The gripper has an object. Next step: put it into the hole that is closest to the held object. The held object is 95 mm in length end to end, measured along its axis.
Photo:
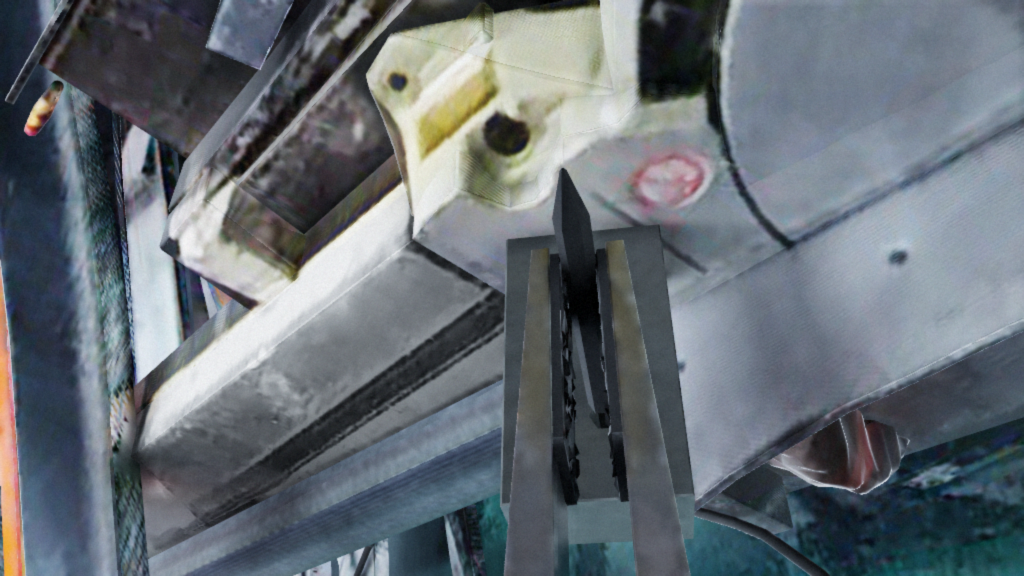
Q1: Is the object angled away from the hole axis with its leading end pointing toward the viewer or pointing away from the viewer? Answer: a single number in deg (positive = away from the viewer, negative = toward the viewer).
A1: 1

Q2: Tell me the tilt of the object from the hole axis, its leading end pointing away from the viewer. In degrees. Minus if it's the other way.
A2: 1

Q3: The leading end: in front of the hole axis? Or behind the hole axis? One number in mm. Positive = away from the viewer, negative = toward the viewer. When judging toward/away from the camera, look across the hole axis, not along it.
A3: -3.4

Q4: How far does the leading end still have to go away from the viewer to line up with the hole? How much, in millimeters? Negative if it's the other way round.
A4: 3.4

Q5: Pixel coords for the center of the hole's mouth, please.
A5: (605, 414)

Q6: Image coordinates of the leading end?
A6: (601, 403)

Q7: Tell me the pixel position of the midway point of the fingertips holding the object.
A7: (582, 284)

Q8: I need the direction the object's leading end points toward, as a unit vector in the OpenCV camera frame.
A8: [0.17, 0.58, 0.79]

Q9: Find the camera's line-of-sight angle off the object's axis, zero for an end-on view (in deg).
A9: 28 deg

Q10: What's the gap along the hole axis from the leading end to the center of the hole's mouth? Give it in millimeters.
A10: 13.3 mm

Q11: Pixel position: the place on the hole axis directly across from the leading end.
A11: (602, 392)

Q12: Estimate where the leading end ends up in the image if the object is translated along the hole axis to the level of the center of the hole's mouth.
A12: (605, 424)

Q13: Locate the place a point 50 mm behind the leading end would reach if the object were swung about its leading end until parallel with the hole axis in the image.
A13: (585, 300)
